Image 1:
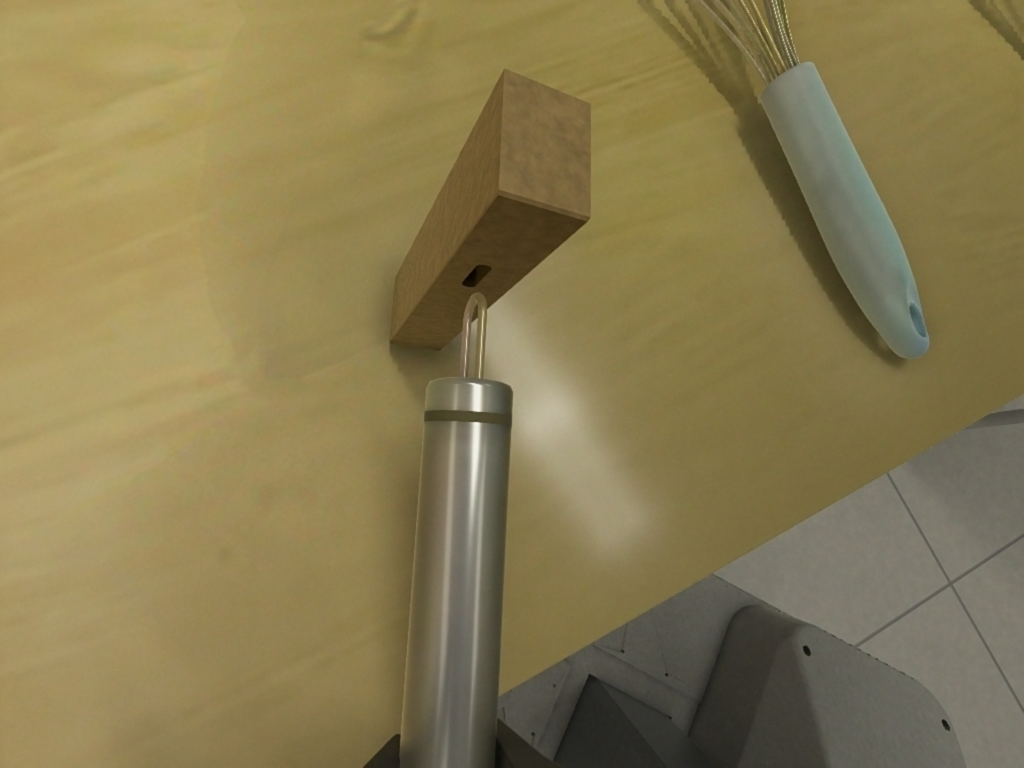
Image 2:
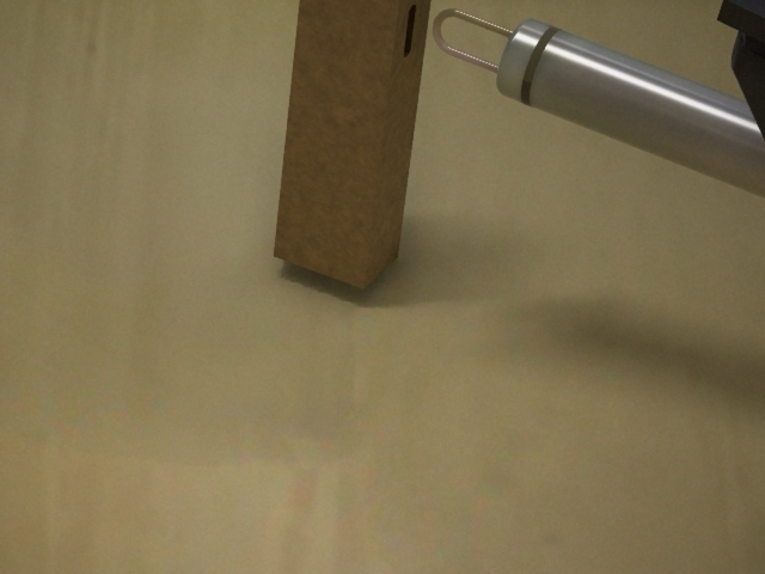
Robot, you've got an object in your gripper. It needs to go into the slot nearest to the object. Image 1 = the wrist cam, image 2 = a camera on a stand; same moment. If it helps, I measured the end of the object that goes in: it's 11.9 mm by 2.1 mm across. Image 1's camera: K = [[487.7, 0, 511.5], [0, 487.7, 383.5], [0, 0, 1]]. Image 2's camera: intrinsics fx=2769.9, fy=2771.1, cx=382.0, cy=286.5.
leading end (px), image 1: (476, 293)
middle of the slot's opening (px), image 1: (475, 276)
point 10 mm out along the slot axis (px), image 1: (473, 316)
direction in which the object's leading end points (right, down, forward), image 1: [0.05, -0.99, 0.14]
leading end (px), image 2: (433, 23)
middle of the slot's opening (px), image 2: (409, 30)
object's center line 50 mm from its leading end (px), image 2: (627, 100)
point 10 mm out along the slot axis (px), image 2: (447, 43)
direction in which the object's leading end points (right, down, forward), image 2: [-0.88, -0.37, 0.29]
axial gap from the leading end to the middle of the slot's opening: 6.2 mm
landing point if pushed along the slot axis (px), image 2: (409, 16)
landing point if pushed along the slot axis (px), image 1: (477, 268)
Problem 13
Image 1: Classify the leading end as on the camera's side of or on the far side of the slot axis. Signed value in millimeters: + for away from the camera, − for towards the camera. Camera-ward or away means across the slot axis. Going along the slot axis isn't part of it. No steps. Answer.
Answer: -4.4
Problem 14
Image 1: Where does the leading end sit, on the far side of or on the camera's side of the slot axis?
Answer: camera's side
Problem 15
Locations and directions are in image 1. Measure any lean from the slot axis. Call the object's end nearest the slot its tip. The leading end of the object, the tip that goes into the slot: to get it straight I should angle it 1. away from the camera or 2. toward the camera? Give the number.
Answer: 1
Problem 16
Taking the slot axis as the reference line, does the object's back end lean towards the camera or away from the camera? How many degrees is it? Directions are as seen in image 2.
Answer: away, 3°
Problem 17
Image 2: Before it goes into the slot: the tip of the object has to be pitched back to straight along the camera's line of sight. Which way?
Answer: Away from the lens
